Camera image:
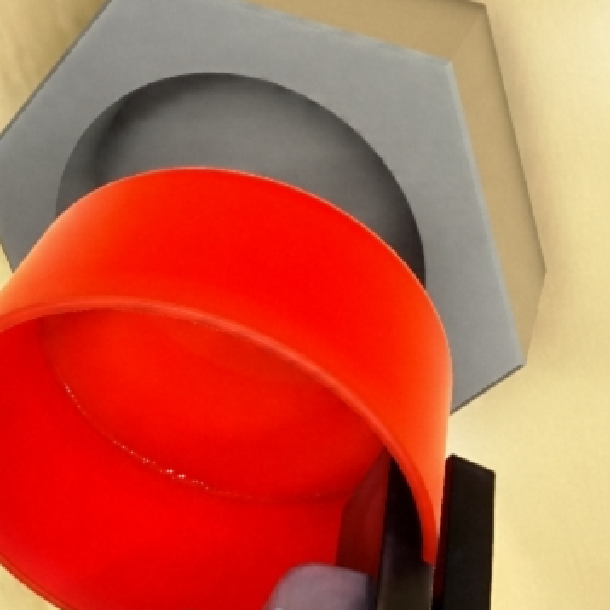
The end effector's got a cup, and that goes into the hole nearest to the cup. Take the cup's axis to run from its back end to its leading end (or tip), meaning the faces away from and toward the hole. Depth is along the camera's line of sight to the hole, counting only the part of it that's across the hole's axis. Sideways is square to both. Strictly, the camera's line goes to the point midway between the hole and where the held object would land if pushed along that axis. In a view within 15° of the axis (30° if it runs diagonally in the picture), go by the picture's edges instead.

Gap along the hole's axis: 26.6 mm
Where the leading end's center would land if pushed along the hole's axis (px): [281, 275]
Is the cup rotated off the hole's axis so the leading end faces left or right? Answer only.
Left
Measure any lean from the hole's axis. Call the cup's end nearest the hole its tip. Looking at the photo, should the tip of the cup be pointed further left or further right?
It should be pointed further right.
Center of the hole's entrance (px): [229, 263]
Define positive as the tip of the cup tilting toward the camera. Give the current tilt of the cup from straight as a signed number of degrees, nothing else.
6
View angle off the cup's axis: 44°
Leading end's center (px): [232, 346]
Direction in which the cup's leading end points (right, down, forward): [0.28, -0.59, 0.75]
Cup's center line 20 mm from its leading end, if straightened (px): [187, 413]
